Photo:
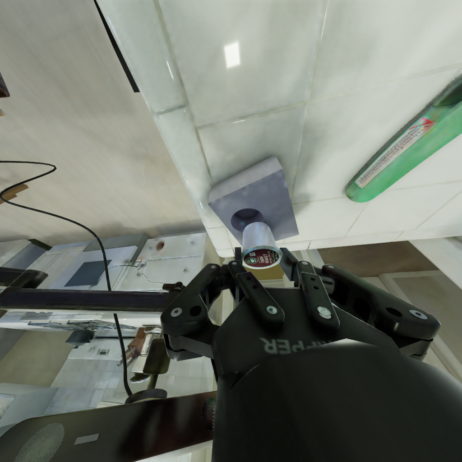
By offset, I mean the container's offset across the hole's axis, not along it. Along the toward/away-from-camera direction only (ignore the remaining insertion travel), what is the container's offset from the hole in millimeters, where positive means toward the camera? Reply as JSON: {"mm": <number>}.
{"mm": -19.7}
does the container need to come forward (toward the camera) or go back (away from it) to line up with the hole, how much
forward, 19.7 mm
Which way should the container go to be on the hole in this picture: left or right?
left
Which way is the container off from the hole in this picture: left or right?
right
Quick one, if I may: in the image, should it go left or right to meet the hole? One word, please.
left
